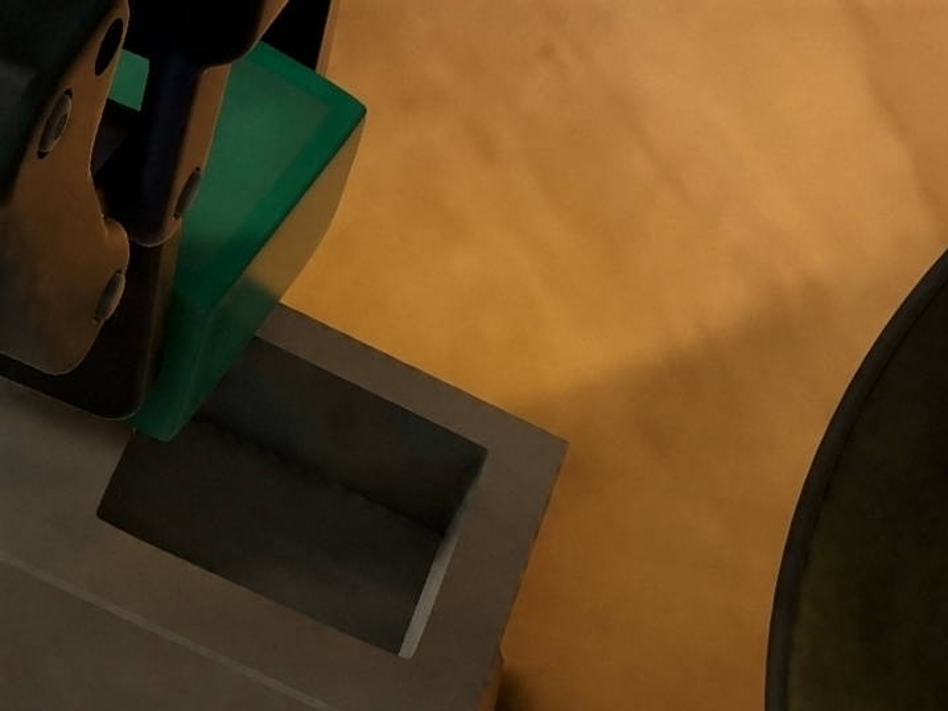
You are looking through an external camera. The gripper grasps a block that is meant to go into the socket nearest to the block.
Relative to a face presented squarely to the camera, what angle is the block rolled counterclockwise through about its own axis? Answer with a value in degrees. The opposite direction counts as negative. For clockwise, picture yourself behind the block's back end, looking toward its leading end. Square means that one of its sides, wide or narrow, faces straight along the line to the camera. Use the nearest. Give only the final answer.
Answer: -21
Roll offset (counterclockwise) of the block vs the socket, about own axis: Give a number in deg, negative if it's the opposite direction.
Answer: -11
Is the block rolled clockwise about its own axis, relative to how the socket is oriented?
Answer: Yes
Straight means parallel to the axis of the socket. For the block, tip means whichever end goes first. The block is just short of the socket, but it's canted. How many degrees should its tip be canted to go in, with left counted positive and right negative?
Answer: +5°
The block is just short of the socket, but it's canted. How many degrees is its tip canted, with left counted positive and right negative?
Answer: -5°
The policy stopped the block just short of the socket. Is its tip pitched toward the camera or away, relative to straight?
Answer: Its tip is pitched away from the camera.
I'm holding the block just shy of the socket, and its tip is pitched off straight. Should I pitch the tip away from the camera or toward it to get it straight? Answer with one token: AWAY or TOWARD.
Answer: TOWARD
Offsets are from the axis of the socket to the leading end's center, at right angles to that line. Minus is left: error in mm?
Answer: -27.5 mm
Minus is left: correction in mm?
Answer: 27.5 mm
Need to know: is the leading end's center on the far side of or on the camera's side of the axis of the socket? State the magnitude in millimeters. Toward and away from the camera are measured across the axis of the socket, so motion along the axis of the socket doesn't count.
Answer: 12.5 mm to the far side
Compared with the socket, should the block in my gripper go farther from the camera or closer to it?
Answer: It should go closer to the camera.
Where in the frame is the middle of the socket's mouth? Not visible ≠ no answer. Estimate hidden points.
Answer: [298, 480]
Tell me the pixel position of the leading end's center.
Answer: [119, 261]
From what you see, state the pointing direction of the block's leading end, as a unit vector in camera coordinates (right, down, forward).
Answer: [-0.25, 0.49, 0.84]
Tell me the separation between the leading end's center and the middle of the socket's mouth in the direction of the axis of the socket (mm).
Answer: 6.6
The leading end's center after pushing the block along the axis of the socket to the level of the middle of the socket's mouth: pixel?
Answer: [100, 305]
